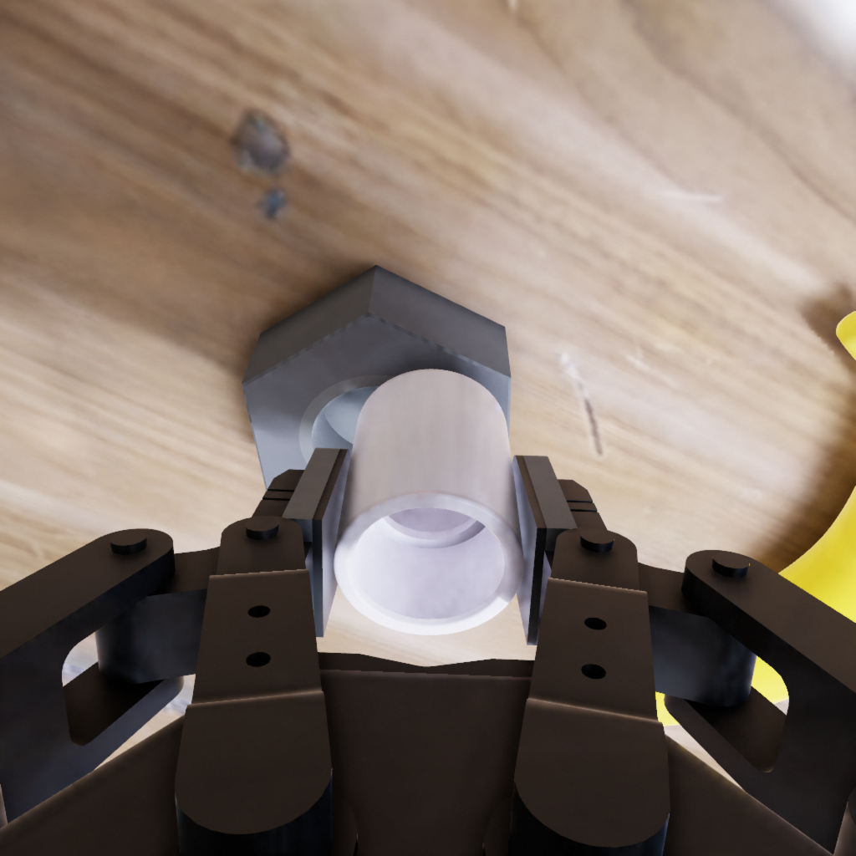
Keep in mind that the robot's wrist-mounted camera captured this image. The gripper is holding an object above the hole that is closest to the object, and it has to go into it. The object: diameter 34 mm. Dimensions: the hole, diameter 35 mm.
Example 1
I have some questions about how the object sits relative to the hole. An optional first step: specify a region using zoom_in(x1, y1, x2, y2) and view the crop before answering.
zoom_in(180, 250, 670, 740)
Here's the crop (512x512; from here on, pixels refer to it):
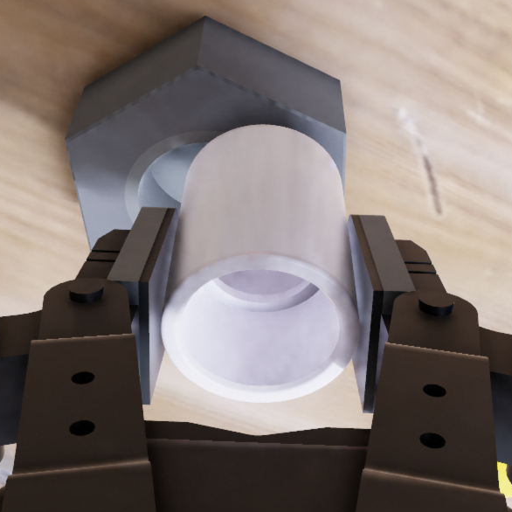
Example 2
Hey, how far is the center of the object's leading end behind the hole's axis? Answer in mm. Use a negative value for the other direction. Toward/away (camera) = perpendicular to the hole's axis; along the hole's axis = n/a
-15.2
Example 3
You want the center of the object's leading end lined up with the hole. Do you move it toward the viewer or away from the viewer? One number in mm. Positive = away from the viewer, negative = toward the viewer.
15.2
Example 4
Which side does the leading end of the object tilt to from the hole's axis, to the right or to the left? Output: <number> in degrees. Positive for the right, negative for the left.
0
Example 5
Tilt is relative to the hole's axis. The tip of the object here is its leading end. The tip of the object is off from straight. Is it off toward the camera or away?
away
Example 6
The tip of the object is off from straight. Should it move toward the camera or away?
toward
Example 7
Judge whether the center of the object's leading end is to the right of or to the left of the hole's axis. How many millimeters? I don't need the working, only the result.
right, 11.8 mm
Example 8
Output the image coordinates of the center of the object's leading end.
(263, 192)
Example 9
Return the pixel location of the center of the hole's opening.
(210, 202)
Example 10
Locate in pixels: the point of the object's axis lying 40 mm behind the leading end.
(260, 319)
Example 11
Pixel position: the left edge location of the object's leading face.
(185, 186)
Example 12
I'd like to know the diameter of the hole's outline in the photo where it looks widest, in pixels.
145 px
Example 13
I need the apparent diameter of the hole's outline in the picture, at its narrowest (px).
112 px
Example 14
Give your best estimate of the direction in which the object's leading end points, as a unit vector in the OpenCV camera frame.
[0.02, -0.54, 0.84]
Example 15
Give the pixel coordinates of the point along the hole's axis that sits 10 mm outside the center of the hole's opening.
(207, 229)
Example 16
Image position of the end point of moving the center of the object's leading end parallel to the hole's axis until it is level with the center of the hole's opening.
(264, 154)
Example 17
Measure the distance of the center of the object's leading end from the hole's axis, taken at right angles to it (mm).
19.2 mm
